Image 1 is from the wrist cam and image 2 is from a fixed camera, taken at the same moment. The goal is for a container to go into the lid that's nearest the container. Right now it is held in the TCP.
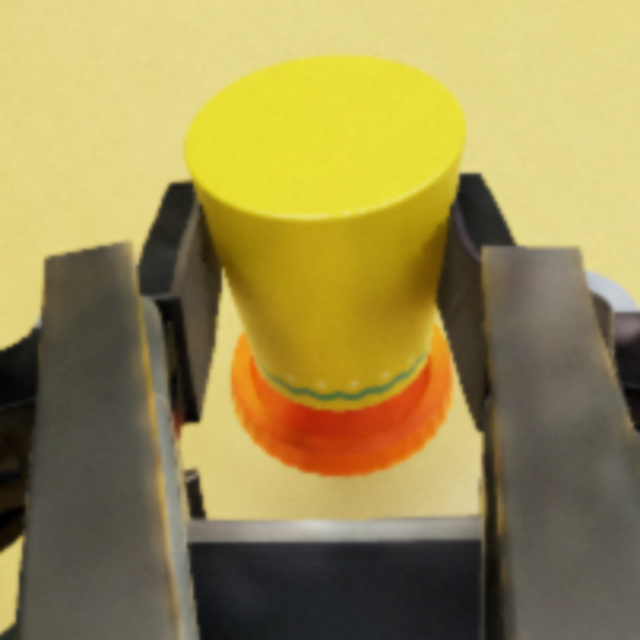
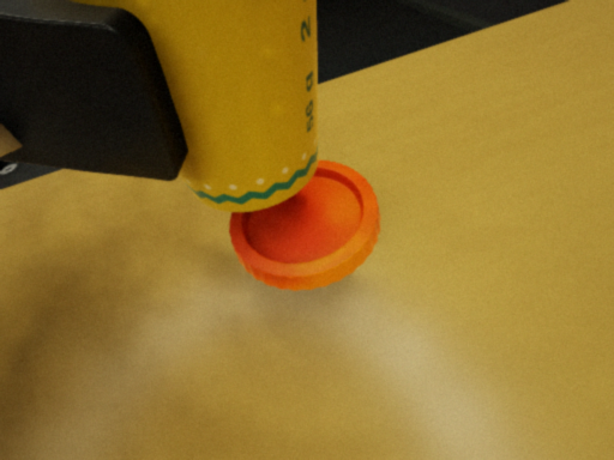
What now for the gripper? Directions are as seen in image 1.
Swing the container's upper end 3° towards the camera, pivoting on its bottom. Shift the container 8.7 mm away from the camera. Then push it straight in.
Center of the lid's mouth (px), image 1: (339, 360)
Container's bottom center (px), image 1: (340, 339)
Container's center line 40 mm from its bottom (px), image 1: (326, 174)
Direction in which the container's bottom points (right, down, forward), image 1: [0.12, 0.68, 0.73]
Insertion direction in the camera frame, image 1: [0.09, 0.64, 0.76]
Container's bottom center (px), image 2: (254, 165)
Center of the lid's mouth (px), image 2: (300, 208)
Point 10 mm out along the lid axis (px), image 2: (293, 186)
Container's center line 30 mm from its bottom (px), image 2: (207, 29)
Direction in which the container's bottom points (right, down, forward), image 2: [0.12, 0.61, 0.79]
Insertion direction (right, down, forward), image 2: [0.18, 0.58, 0.79]
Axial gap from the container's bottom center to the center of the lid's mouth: 18.9 mm
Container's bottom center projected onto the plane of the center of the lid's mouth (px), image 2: (274, 210)
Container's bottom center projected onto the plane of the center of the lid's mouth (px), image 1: (343, 393)

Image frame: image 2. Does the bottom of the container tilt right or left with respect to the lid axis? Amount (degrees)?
Left, 3°

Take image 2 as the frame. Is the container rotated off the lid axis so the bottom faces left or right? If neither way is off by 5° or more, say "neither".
neither
